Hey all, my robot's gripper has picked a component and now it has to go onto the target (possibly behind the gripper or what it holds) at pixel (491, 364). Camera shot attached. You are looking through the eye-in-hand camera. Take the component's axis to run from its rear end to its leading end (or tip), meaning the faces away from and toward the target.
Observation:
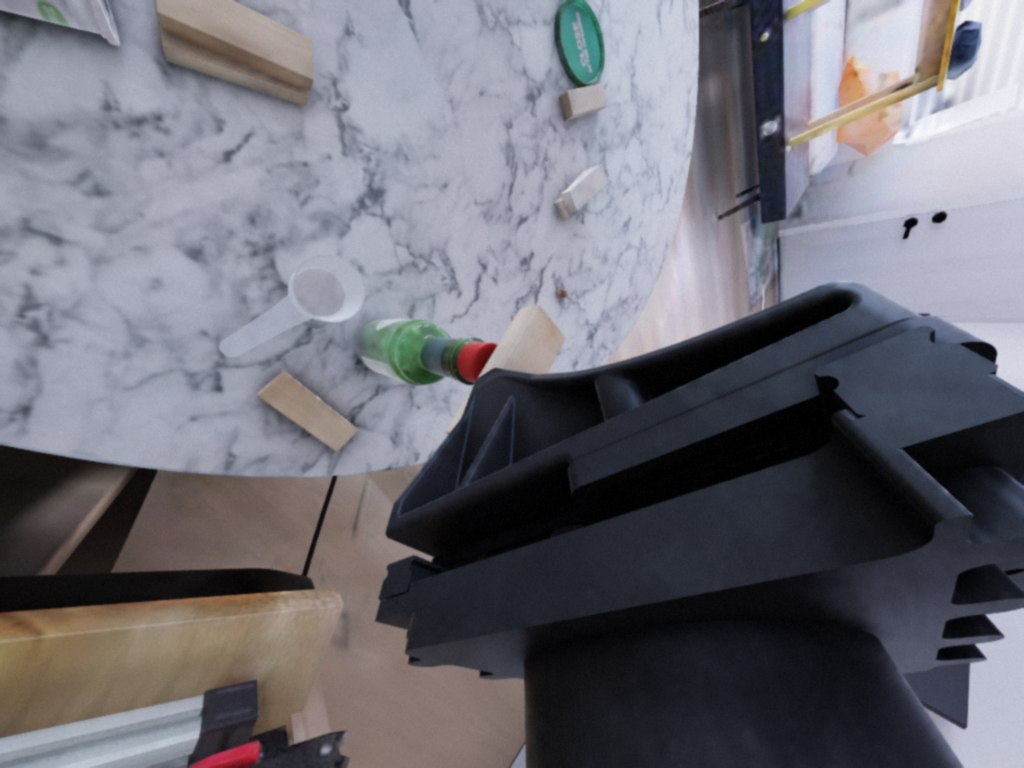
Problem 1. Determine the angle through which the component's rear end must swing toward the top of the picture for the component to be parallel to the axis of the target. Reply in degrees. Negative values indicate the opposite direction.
-9

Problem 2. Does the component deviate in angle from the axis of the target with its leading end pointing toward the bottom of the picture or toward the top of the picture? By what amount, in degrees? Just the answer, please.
9° down

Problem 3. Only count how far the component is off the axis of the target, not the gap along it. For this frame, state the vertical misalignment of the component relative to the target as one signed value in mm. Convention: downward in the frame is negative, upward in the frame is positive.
-6.8 mm

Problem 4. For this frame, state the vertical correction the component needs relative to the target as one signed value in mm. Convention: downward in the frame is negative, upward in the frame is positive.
+6.8 mm
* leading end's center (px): (501, 380)
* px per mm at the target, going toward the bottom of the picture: 1.9
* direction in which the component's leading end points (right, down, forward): [-0.65, 0.02, 0.76]
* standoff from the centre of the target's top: 11.9 mm
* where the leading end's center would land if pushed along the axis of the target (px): (488, 377)
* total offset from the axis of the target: 6.8 mm
